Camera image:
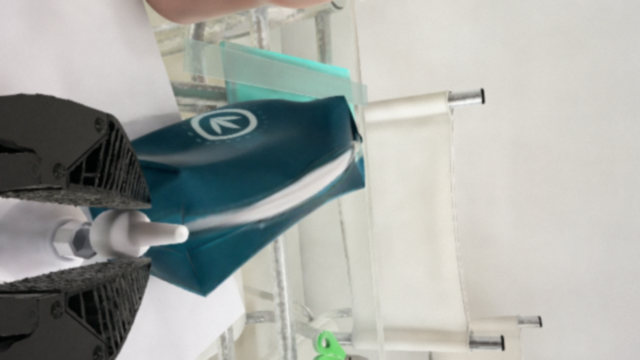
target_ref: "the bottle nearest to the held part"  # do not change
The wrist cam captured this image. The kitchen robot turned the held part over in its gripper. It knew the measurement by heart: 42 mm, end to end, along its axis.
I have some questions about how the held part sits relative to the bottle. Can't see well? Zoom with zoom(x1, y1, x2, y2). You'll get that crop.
zoom(0, 130, 190, 320)
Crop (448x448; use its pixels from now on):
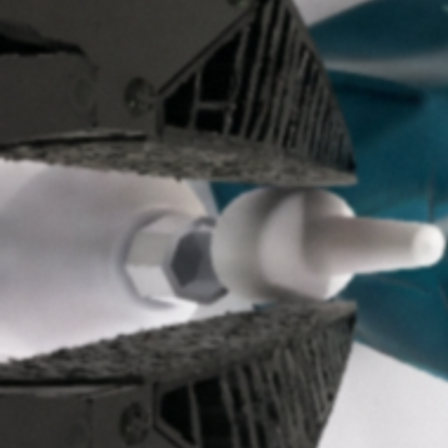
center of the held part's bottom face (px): [263, 245]
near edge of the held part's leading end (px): [207, 243]
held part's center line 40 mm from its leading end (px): [421, 244]
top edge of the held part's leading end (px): [267, 187]
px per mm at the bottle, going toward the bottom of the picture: 6.1
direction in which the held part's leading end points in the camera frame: [-0.83, 0.07, 0.56]
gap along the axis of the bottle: 5.3 mm
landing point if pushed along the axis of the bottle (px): [245, 245]
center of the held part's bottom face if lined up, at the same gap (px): [223, 261]
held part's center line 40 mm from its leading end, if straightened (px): [421, 250]
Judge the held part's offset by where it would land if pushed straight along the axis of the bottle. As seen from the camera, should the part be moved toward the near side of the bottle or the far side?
near
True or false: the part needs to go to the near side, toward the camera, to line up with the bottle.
True
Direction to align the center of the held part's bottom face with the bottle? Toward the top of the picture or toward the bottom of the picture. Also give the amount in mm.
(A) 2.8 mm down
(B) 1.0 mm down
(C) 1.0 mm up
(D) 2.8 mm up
A
